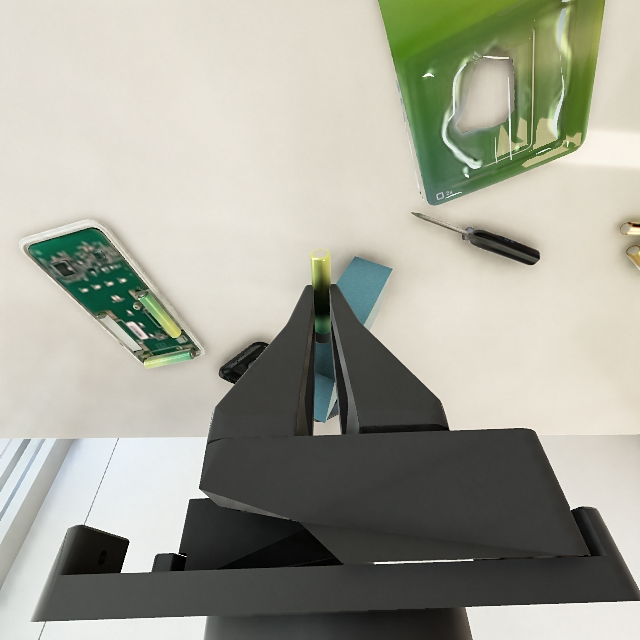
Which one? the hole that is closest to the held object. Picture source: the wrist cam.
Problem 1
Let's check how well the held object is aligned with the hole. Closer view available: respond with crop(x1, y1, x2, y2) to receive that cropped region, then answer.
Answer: crop(280, 280, 390, 390)
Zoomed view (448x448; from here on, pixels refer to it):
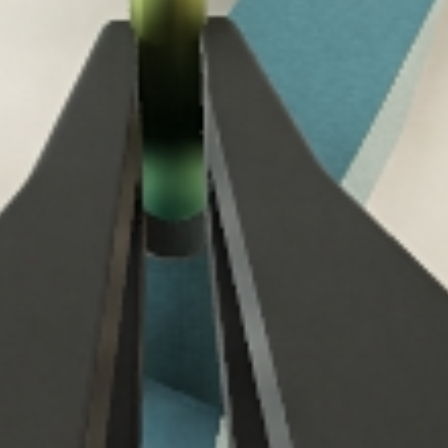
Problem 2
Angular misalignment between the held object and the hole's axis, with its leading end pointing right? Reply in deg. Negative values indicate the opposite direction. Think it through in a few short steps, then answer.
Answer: Leading end at x=175, y=203
20 mm back along its center line: x=170, y=69
If it were straight, that would be at x=196, y=71
The difference has a component of 26.7 px left
At about 9.66 px/mm, that's 26.7 / 9.66 = 2.8 mm
Its tail end leans asin(2.8 / 20) = 8° that way, so its leading end points right
Final answer: 8
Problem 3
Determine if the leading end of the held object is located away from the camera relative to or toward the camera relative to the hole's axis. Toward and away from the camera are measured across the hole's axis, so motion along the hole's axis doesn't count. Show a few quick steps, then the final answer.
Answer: Leading end at x=175, y=203, hole at x=169, y=227
Gap along the axis ≈ 6.6 mm
Pushed straight in, it lands at x=168, y=241
Its miss has a component of 14.1 px toward the camera
Scale that way ≈ 6.28 px/mm
Offset = 14.1 / 6.28 = 2.2 mm
Final answer: toward
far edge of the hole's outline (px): x=174, y=199
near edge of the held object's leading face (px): x=171, y=228
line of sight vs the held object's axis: 44°
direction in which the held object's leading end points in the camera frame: [0.03, 0.72, 0.70]
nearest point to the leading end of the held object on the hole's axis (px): x=175, y=189
